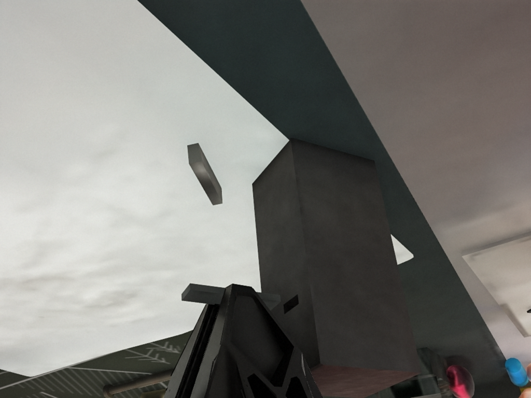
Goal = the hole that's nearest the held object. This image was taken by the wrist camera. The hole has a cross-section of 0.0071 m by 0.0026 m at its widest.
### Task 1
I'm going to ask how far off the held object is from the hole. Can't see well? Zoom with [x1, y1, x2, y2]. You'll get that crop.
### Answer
[150, 188, 360, 398]
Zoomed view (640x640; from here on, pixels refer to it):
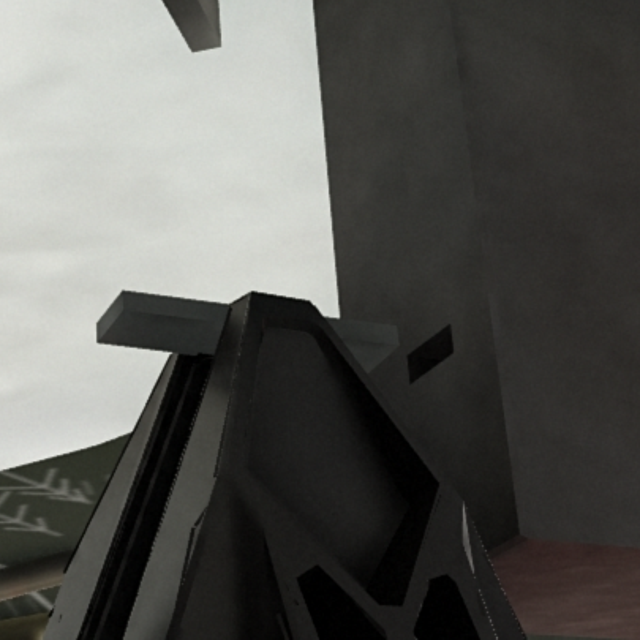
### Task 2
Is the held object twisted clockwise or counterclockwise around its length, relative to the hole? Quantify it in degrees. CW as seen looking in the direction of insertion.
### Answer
counterclockwise, 2°
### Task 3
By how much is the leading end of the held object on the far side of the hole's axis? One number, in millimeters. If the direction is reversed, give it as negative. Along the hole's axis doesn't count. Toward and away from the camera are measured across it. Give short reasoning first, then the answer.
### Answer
Leading end at (382, 351), hole at (429, 354)
Gap along the axis ≈ 5.7 mm
Pushed straight in, it lands at (443, 359)
Its miss has a component of 14.3 px closer to the camera
Scale that way ≈ 6.3 px/mm
Offset = 14.3 / 6.3 = 2.3 mm
Answer: -2.3
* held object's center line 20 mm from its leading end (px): (149, 323)
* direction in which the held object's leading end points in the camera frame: [0.87, 0.18, 0.46]
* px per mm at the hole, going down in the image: 12.4
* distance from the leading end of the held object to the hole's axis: 2.3 mm
